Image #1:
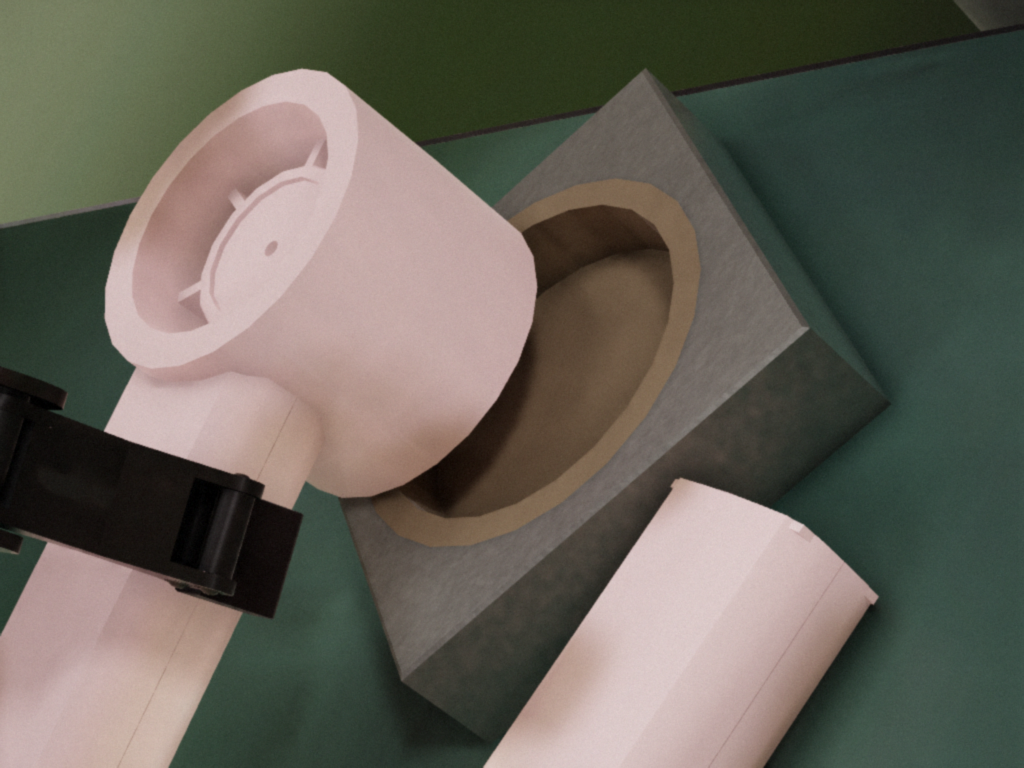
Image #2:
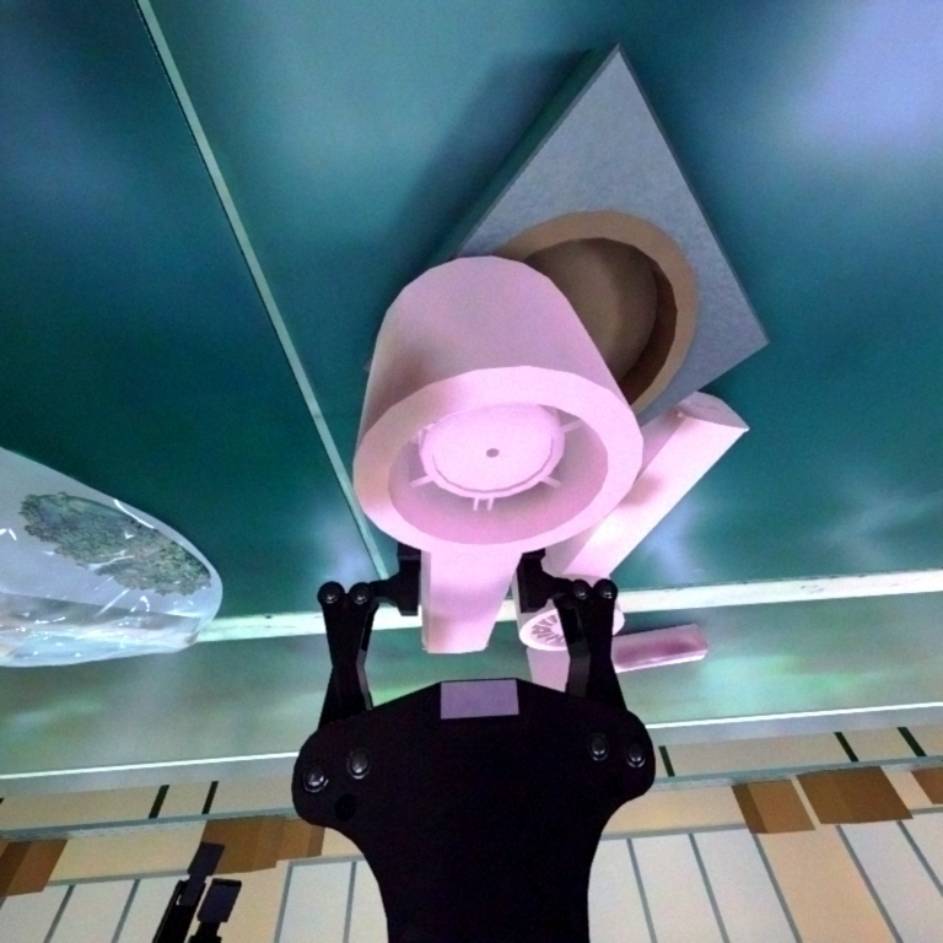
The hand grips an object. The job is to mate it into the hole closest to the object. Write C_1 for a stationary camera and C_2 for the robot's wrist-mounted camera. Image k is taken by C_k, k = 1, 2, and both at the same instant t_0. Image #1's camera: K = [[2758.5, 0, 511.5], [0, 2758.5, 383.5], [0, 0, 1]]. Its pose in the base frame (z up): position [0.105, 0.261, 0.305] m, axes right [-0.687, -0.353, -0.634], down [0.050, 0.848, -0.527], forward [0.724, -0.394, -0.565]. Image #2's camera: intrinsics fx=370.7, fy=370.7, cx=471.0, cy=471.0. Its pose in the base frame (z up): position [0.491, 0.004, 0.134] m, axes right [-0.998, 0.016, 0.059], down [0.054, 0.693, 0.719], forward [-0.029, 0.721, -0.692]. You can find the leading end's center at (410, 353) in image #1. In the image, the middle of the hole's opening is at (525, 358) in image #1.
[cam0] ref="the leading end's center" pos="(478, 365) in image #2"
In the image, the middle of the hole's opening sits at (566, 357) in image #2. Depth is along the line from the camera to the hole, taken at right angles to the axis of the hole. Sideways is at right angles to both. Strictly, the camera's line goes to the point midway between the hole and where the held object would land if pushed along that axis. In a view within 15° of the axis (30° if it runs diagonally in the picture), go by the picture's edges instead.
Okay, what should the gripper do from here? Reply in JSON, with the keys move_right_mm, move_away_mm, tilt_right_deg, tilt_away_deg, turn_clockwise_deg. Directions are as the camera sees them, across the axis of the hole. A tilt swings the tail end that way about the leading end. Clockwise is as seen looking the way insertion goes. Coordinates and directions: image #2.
{"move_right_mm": 25.9, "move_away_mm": 10.1, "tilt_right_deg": 0, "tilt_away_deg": -3, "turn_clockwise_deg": 0}
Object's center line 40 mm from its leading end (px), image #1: (259, 239)
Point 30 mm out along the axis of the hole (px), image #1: (414, 264)
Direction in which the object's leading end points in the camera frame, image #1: [0.64, 0.49, 0.59]
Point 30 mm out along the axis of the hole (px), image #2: (594, 417)
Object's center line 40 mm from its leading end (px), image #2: (494, 462)
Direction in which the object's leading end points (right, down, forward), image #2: [-0.08, -0.75, 0.66]
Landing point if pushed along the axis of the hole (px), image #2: (477, 359)
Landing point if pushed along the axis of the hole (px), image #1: (422, 363)
